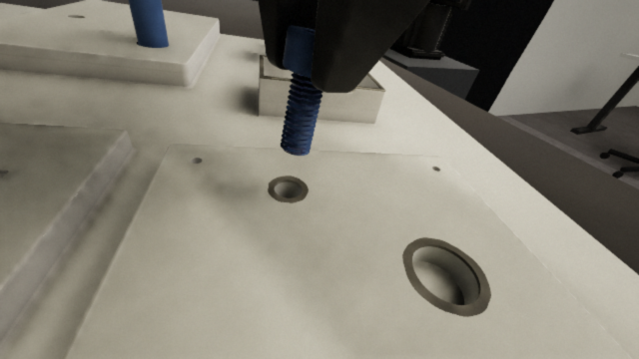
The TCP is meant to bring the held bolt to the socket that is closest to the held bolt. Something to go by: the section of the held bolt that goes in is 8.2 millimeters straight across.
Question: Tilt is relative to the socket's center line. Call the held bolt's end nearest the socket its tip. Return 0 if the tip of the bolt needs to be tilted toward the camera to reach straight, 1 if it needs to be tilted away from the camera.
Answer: 1
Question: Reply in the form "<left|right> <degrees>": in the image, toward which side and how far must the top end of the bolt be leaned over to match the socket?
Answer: left 4
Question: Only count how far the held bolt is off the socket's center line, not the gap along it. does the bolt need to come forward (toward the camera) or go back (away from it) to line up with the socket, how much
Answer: back, 2 mm
